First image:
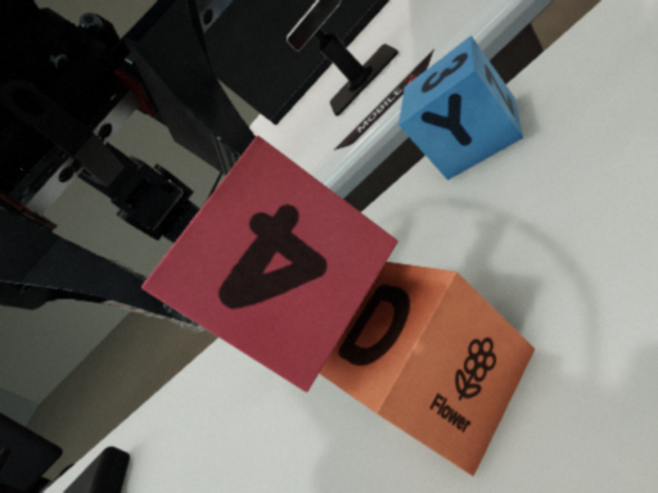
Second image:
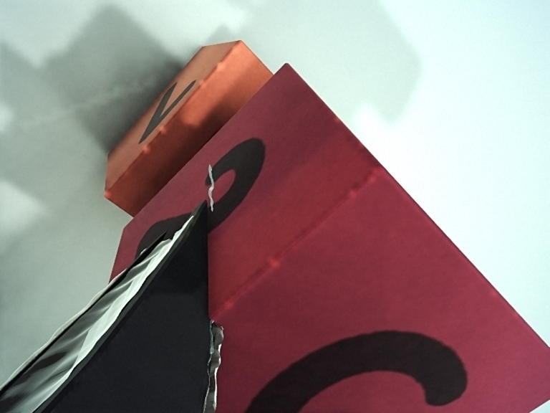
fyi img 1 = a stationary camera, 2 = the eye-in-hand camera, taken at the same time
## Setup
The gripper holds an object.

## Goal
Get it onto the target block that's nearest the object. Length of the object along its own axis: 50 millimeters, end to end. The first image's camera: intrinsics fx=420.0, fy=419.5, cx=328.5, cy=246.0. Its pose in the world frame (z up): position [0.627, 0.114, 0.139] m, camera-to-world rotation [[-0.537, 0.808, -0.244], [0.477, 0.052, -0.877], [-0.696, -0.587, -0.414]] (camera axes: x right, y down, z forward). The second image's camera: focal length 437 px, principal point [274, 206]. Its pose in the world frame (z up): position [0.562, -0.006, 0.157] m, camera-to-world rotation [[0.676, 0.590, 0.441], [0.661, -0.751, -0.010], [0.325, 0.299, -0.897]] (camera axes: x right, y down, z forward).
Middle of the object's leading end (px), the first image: [329, 309]
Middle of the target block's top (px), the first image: [372, 321]
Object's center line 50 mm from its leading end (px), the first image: [202, 222]
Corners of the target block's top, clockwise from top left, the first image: [369, 258], [457, 270], [376, 414], [303, 363]
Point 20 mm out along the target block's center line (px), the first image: [333, 291]
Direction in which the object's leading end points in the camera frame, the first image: [0.80, 0.58, 0.18]
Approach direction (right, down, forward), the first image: [0.70, 0.59, 0.41]
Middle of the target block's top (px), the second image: [247, 183]
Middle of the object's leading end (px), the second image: [281, 219]
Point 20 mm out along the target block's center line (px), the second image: [271, 206]
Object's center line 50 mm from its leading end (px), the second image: [344, 409]
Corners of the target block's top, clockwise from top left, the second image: [240, 37], [366, 172], [252, 302], [101, 196]
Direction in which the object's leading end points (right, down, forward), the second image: [-0.16, -0.48, 0.86]
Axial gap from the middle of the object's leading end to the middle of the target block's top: 16.8 mm
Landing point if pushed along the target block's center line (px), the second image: [259, 198]
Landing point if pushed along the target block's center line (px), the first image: [362, 334]
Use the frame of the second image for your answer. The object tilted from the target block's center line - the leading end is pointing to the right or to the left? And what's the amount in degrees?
Right, 10 deg
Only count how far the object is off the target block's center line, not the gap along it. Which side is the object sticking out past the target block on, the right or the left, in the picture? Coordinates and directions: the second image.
right
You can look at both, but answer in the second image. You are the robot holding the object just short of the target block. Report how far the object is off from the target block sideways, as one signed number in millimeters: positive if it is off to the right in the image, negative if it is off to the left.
+3.4 mm
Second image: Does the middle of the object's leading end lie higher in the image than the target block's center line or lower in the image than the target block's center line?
Lower
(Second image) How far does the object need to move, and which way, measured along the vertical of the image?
4.5 mm toward the top
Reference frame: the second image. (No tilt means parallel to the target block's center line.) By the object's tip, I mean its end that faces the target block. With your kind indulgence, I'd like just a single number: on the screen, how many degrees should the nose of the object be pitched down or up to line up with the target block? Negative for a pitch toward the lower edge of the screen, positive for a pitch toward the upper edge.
-11°
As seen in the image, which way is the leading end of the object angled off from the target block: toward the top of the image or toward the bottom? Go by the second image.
top
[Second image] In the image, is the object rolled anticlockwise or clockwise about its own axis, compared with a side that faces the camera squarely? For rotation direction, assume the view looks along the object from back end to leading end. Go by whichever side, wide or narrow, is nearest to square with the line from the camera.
Anticlockwise
